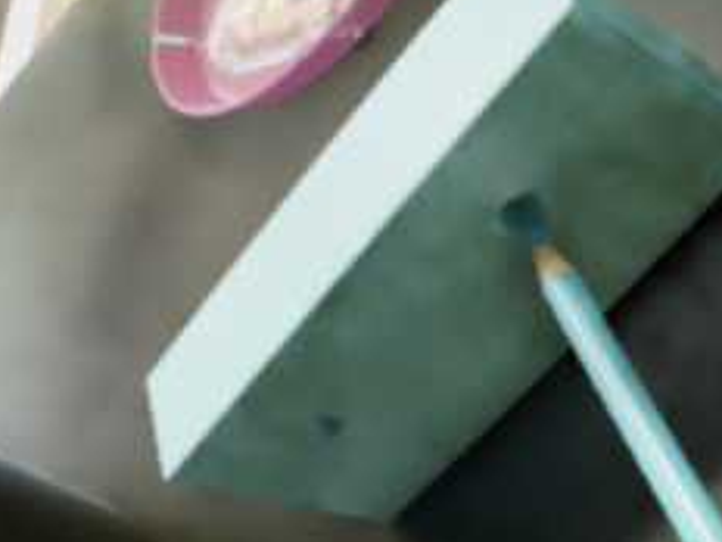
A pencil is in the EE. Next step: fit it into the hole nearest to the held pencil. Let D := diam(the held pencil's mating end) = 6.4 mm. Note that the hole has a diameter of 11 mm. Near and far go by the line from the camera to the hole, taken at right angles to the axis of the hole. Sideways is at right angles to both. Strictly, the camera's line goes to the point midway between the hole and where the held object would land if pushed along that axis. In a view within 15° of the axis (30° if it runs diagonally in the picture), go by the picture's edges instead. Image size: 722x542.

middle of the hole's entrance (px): (522, 215)
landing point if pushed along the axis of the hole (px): (526, 223)
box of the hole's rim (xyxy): [495, 193, 548, 236]
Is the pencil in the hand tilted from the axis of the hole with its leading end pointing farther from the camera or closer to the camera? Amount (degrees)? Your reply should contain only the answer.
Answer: 0°
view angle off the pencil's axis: 49°
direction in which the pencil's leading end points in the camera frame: [-0.37, -0.58, 0.73]
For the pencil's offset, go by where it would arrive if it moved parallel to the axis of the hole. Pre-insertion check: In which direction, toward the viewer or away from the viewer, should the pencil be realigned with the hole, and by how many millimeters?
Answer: Toward the viewer, 3 mm
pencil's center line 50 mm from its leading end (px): (644, 431)
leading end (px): (531, 232)
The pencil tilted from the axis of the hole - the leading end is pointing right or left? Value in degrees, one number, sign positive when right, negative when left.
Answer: 0
